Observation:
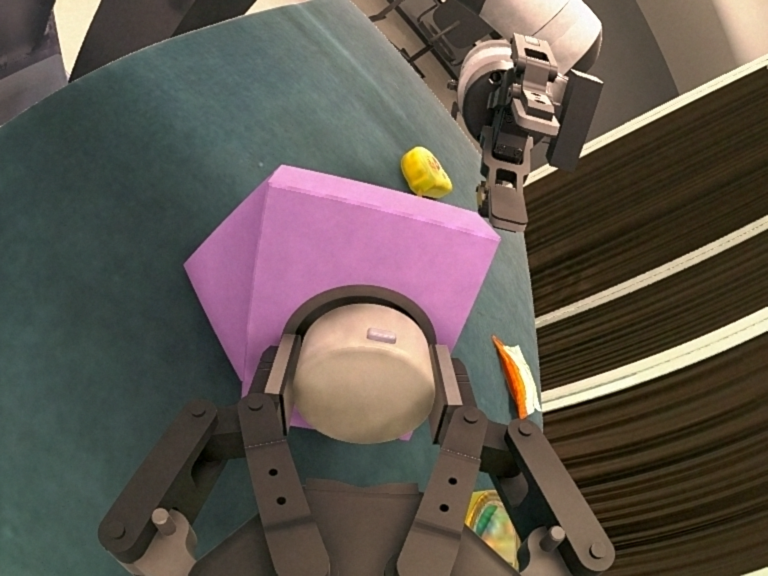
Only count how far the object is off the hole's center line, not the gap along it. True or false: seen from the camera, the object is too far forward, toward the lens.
True

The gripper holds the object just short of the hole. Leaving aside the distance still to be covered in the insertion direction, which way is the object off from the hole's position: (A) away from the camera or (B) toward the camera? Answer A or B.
B

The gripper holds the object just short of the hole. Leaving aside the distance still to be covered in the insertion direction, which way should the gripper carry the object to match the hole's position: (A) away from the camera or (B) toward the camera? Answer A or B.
A

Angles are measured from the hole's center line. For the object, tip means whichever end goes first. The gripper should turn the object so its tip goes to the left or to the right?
So the tip goes to the left.

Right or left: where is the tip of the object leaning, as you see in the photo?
right

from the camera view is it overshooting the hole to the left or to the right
to the right

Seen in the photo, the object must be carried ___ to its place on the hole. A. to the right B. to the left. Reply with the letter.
B
